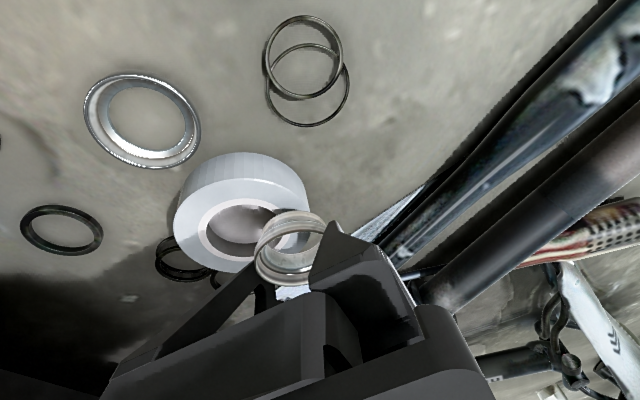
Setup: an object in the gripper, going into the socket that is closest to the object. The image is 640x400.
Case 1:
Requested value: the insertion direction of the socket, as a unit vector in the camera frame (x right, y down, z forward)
[-0.17, -0.65, 0.74]
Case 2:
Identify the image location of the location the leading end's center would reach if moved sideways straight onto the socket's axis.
[245, 247]
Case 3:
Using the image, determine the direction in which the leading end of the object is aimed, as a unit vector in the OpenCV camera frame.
[-0.17, -0.64, 0.75]
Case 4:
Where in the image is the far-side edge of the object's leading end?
[294, 255]
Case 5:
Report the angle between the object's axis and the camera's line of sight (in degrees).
46.9°
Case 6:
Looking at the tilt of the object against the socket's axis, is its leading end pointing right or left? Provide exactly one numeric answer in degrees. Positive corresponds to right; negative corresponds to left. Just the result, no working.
0.0
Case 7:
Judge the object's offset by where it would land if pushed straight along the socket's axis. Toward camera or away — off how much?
6.7 mm toward the camera.
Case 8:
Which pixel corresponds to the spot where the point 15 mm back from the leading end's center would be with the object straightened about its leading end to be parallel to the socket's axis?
[298, 257]
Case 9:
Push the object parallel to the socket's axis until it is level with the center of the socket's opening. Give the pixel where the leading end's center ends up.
[292, 220]
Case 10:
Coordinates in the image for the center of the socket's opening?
[245, 232]
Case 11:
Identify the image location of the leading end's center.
[294, 234]
